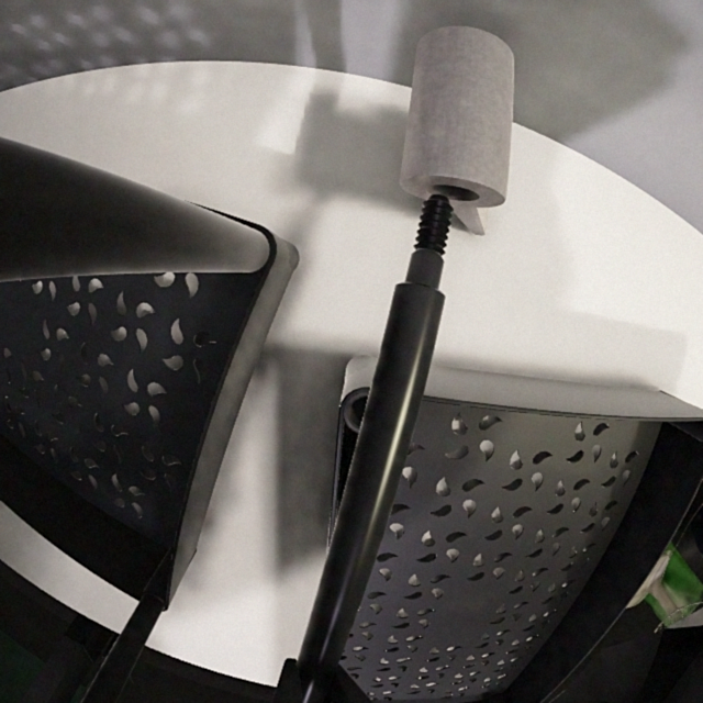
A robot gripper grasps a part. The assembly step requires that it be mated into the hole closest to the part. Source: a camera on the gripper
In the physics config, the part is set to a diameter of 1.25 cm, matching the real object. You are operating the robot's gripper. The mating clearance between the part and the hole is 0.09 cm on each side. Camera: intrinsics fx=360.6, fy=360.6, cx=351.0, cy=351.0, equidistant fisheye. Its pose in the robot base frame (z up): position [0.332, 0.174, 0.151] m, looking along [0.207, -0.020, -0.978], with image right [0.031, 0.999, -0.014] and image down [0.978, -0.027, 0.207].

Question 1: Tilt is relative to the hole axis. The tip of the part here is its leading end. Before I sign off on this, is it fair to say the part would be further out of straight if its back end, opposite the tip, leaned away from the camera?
No

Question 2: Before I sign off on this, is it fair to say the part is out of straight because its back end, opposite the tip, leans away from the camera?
No

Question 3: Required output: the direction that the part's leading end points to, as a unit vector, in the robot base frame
[-0.94, 0.26, -0.22]

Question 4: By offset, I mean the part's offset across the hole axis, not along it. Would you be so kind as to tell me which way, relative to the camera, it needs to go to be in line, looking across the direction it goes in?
Away from the camera

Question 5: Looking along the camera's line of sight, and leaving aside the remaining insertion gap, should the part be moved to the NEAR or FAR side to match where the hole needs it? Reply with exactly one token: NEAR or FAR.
FAR

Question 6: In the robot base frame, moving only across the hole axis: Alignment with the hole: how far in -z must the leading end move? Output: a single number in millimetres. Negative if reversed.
+1.4

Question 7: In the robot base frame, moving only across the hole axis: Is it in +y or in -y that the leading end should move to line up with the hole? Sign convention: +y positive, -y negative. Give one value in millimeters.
+3.5

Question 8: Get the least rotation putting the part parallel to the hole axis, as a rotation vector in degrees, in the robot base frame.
[2, 13, 6]
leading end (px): (439, 199)
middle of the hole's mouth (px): (452, 193)
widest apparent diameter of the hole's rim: 55 px
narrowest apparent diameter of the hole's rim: 14 px
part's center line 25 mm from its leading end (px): (420, 289)
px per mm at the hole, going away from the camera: 1.0
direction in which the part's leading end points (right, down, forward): [0.24, -0.97, 0.02]
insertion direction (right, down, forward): [0.14, -0.97, -0.21]
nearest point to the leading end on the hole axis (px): (451, 202)
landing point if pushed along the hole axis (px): (440, 189)
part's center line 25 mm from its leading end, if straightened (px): (425, 293)
